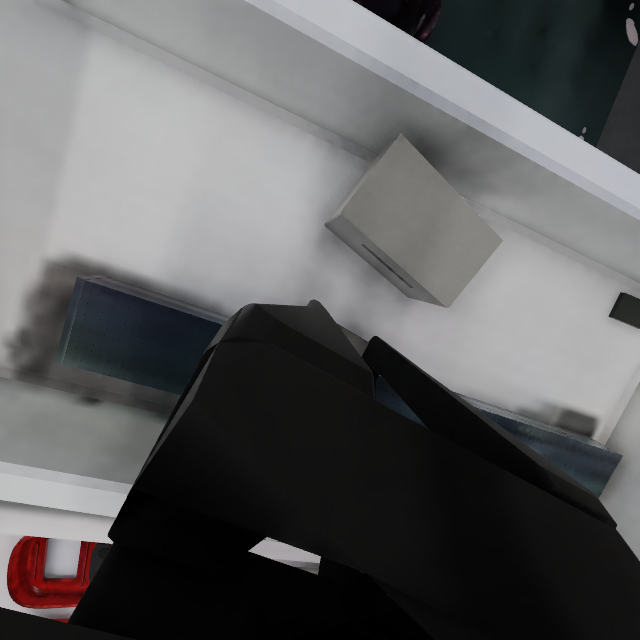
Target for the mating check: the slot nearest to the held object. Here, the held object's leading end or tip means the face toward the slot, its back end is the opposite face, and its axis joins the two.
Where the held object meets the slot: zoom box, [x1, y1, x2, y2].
[280, 170, 460, 350]
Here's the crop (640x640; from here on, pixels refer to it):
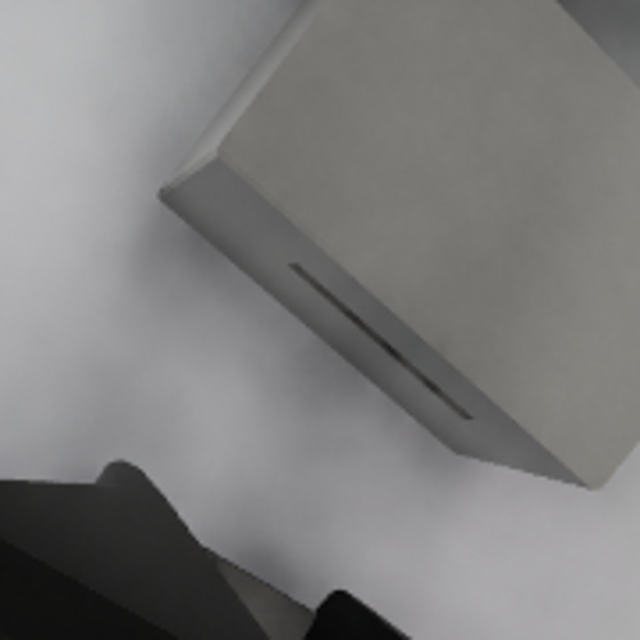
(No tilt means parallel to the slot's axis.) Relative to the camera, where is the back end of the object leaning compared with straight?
Toward the camera
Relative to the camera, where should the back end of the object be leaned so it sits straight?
Away from the camera
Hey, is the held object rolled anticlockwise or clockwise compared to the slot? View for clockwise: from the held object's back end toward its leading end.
Anticlockwise
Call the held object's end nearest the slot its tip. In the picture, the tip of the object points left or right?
left
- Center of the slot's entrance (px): x=383, y=344
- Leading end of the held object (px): x=216, y=554
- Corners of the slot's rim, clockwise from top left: x=287, y=265, x=296, y=263, x=476, y=420, x=462, y=418
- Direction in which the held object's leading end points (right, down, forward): [0.50, -0.86, 0.07]
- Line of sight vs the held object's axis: 85°
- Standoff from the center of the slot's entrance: 31.4 mm
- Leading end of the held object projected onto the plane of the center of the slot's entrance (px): x=384, y=338
